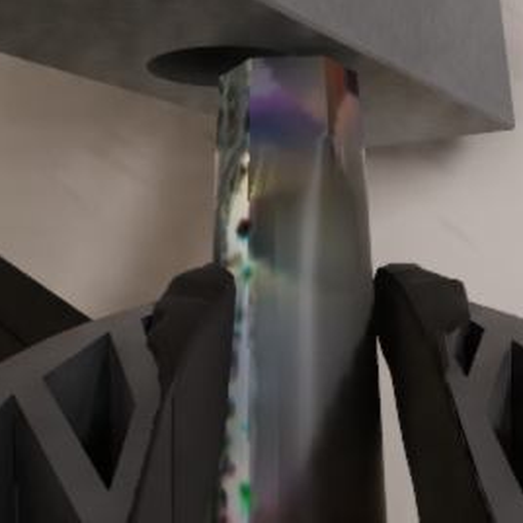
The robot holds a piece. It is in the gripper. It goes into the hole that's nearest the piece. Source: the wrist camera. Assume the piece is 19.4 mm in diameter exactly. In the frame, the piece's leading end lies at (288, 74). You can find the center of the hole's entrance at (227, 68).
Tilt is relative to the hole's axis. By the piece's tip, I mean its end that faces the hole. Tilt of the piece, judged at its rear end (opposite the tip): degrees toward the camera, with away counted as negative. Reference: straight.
2°
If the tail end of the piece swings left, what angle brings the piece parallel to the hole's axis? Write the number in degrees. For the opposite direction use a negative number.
1
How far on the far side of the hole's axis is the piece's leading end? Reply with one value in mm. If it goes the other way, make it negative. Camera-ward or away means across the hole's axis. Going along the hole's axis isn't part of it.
-3.1
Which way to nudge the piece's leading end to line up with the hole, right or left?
left
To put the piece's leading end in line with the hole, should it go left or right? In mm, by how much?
left, 8.3 mm
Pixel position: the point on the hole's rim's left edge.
(146, 68)
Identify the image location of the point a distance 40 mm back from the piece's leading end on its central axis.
(296, 424)
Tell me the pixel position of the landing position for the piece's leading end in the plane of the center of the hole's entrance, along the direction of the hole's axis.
(288, 61)
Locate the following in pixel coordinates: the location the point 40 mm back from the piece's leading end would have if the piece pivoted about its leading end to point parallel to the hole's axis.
(292, 423)
